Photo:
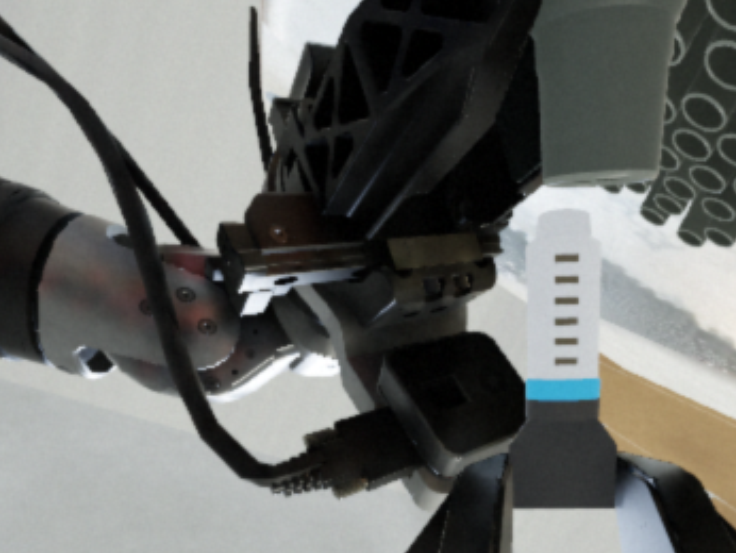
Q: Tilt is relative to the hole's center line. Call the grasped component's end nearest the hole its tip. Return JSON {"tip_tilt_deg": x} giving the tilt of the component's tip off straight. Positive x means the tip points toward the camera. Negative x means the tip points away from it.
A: {"tip_tilt_deg": -14}
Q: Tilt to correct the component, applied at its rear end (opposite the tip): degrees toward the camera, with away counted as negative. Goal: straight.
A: -14°
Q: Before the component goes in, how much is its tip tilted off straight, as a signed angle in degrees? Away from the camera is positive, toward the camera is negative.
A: +14°
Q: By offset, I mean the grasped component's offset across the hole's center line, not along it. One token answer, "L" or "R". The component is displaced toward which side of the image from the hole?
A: L
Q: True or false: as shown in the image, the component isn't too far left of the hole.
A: False
